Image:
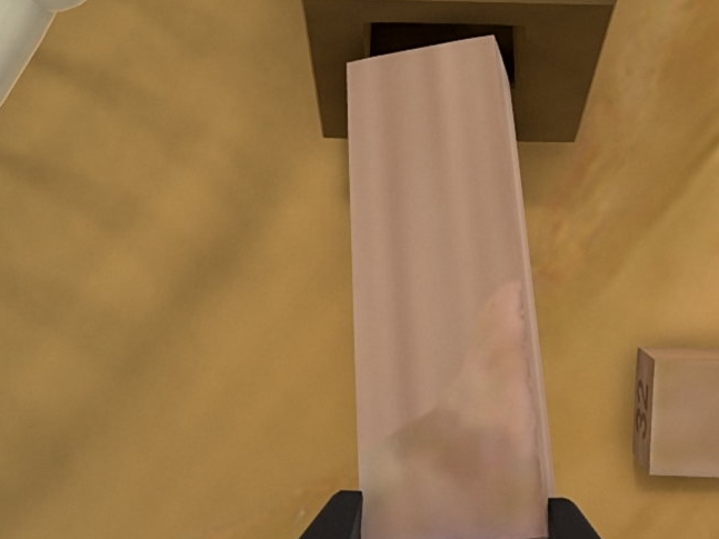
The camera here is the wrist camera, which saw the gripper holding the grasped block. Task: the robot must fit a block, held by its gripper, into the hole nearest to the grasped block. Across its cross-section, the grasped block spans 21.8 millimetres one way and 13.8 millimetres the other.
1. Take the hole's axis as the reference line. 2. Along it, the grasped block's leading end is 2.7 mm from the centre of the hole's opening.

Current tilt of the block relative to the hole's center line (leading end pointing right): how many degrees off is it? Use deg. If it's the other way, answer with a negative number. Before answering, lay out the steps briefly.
Leading end at (430, 71)
50 mm back along its center line: (455, 413)
If it were straight, that would be at (427, 406)
The difference has a component of 28.0 px right
At about 8.15 px/mm, that's 28.0 / 8.15 = 3.4 mm
Its rear end leans asin(3.4 / 50) = 4° that way, so its leading end points left
Answer: -4

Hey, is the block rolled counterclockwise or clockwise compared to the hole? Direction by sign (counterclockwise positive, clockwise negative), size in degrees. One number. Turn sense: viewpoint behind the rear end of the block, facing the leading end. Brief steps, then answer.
Across its leading end, its midline runs from (360, 84) to (502, 58)
Matched to the hole, that would run from (356, 74) to (502, 69)
So it's rolled about 15° counterclockwise
Answer: 15

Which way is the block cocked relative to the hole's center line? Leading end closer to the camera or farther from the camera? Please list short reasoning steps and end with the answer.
If it were straight, the block would be seen about 53° from end-on
It's seen about 57° from end-on
Its rear end leans 57 - 53 = 4° farther from the camera, so its leading end points closer to the camera
Answer: Closer

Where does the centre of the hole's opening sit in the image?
(443, 57)

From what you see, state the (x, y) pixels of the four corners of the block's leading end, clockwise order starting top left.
(345, 61), (493, 32), (509, 82), (373, 106)

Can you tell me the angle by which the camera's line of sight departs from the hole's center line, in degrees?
52°

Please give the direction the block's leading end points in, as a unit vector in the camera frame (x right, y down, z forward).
[-0.07, -0.92, 0.40]

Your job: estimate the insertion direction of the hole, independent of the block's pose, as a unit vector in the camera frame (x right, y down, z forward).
[0.00, -0.88, 0.47]

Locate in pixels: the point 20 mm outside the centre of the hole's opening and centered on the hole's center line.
(443, 173)

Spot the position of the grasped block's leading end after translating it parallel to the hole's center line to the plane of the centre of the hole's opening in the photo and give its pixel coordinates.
(430, 57)

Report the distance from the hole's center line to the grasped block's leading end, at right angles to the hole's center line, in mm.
1.9 mm
